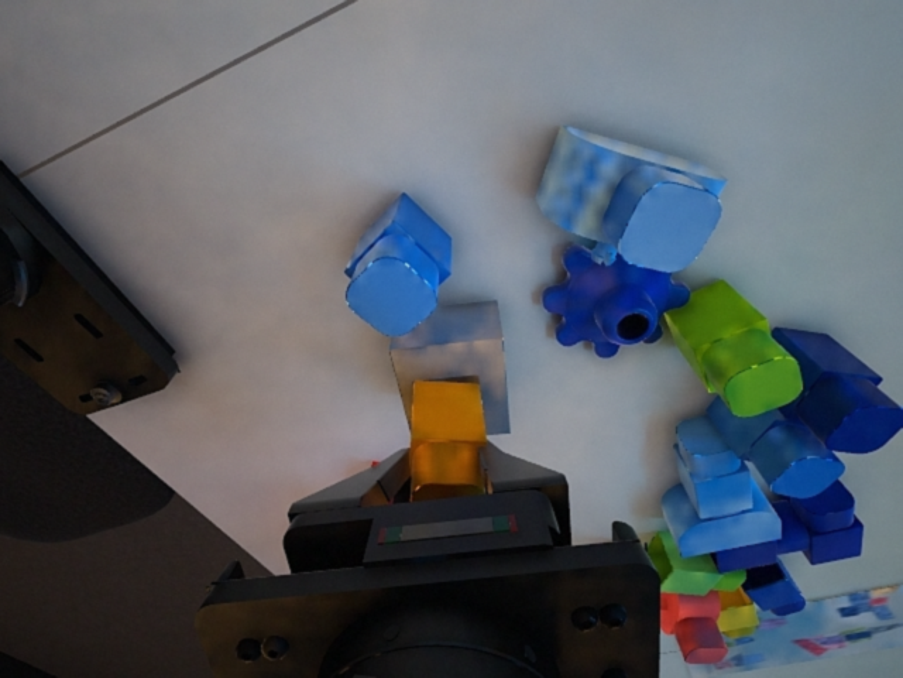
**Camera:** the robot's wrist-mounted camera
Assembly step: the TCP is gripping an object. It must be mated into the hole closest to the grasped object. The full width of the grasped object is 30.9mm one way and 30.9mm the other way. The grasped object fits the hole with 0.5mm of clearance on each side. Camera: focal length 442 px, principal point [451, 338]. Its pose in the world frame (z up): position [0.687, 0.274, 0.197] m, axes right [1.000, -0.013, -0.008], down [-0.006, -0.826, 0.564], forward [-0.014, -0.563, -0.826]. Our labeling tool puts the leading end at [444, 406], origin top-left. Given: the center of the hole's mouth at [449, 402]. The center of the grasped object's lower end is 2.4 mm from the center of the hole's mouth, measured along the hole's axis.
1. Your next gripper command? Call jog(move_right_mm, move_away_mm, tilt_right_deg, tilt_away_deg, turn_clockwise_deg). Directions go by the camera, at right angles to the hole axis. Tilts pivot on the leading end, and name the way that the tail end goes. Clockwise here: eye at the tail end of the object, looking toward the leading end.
jog(2.4, -0.3, -2, 2, -13)

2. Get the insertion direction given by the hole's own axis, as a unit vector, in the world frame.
[0.00, 0.00, -1.00]

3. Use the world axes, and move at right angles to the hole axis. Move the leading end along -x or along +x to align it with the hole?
+x

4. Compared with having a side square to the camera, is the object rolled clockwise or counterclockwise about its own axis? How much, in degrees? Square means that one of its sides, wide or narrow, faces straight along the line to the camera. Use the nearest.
clockwise, 6°

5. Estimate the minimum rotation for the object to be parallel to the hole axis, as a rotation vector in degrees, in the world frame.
[2, -2, 0]

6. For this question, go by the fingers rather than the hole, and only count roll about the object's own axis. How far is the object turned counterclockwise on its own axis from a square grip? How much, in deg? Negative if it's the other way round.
-12
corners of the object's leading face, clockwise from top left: [414, 379], [479, 383], [472, 431], [411, 428]
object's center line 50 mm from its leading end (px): [446, 491]
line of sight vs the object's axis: 41°
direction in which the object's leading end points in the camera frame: [-0.03, -0.54, 0.84]
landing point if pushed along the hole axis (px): [444, 403]
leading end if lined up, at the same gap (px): [449, 406]
